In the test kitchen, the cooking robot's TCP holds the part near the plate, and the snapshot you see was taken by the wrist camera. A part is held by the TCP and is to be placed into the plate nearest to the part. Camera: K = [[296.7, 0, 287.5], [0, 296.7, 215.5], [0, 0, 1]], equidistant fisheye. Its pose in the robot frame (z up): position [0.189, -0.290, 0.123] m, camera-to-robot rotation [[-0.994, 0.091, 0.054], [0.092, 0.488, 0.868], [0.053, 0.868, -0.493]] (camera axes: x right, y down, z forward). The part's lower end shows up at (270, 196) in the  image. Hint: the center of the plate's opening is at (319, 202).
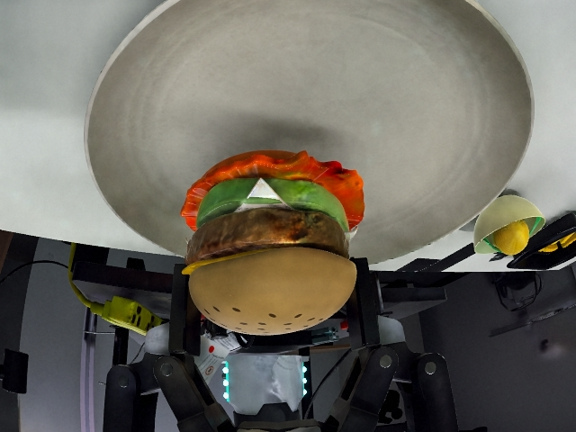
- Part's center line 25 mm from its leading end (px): (272, 243)
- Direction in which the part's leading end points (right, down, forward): [-0.05, -0.86, 0.51]
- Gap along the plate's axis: 7 mm
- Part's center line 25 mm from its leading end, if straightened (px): (272, 243)
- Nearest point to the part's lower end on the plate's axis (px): (321, 214)
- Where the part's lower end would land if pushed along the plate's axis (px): (270, 183)

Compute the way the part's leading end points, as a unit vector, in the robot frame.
[0.00, 0.02, -1.00]

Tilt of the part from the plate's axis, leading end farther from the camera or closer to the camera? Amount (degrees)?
1 degree farther

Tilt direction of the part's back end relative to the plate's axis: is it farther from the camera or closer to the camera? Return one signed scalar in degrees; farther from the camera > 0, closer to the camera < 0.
-1

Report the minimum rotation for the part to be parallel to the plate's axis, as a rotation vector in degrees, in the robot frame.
[-1, 0, 0]

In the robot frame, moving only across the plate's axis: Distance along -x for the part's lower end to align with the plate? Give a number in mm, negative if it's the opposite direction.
+24

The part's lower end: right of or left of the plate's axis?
Left

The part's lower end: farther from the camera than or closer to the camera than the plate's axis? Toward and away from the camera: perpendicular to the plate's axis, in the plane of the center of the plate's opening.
Closer

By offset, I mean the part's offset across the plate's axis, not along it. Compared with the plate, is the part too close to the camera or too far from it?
Too close
